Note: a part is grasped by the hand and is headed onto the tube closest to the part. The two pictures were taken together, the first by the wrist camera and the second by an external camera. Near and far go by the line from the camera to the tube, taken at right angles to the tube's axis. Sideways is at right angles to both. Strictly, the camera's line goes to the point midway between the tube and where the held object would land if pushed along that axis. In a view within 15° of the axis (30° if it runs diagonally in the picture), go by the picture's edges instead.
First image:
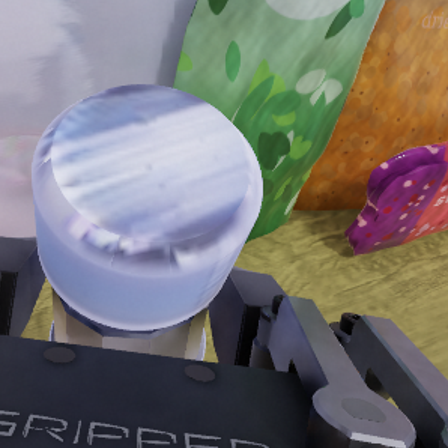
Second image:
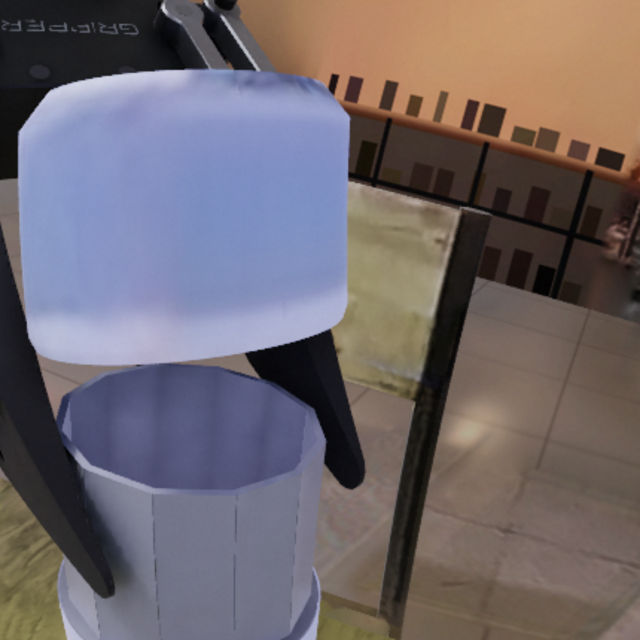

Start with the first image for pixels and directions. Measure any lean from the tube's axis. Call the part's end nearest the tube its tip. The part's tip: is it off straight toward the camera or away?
Away, by 13°.
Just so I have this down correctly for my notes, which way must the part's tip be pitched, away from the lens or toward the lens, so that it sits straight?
Toward
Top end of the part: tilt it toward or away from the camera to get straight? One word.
away
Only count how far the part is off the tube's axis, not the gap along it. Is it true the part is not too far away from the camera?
Yes
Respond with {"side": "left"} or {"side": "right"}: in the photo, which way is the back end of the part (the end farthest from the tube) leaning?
{"side": "right"}
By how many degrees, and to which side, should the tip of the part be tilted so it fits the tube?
4° to the right
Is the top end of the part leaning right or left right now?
Right
